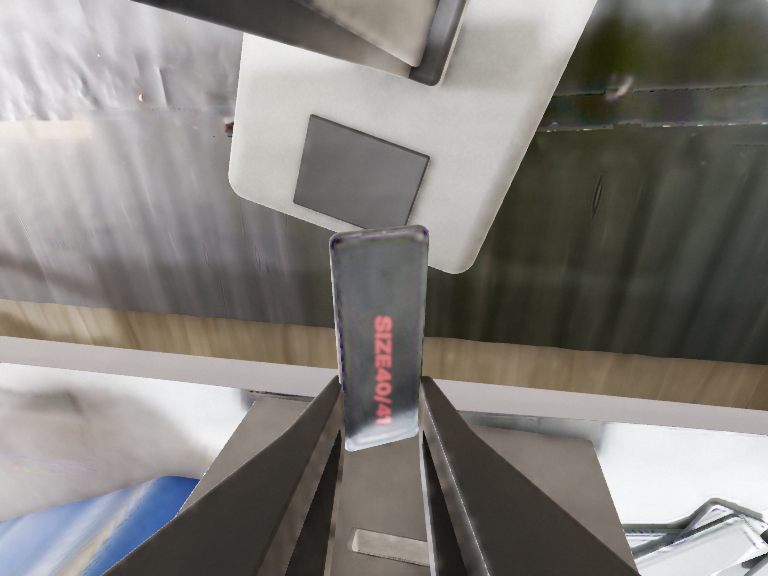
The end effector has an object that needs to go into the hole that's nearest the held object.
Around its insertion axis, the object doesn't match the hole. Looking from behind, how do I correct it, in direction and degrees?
Clockwise by 27°
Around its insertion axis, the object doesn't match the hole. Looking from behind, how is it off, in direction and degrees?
Counter-clockwise by 27°
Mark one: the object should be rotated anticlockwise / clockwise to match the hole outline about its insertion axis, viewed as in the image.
clockwise
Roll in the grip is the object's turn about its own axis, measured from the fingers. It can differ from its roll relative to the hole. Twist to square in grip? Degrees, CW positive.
+17°
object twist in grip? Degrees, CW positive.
-17°
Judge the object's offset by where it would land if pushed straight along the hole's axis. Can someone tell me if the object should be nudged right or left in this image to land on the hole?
It should be nudged right.
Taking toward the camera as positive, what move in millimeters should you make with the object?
12 mm
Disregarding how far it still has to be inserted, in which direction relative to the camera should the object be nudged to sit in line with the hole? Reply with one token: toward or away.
toward
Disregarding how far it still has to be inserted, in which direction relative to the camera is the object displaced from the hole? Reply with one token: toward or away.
away
